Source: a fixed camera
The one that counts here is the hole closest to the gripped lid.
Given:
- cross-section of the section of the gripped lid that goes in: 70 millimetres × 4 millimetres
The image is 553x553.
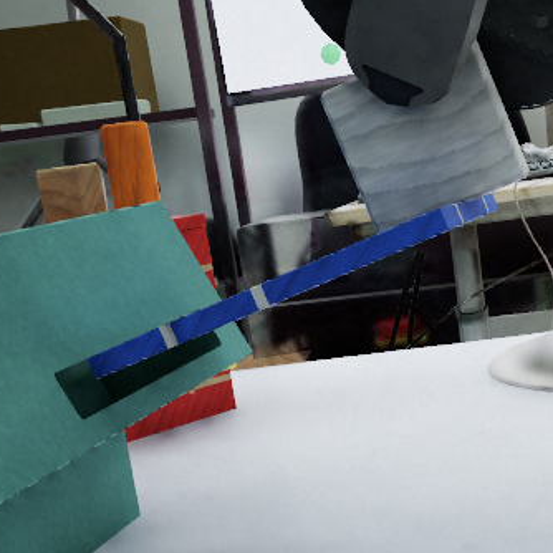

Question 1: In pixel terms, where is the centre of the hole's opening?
[148, 357]
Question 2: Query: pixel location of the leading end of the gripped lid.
[157, 342]
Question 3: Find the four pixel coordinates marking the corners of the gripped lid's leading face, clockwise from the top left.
[84, 359], [207, 312], [215, 329], [94, 380]
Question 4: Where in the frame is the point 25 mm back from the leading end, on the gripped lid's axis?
[270, 294]
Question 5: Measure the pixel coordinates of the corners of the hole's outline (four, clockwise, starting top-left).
[52, 373], [200, 308], [222, 344], [82, 420]
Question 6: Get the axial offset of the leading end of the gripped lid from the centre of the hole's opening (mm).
3 mm
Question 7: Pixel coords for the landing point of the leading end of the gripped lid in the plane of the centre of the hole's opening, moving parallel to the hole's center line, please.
[143, 351]
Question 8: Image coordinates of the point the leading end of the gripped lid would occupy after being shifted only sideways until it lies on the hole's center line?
[162, 348]
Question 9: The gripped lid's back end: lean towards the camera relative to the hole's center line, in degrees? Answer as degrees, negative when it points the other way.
-1.4
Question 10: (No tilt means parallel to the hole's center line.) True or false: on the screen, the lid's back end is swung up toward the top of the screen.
False
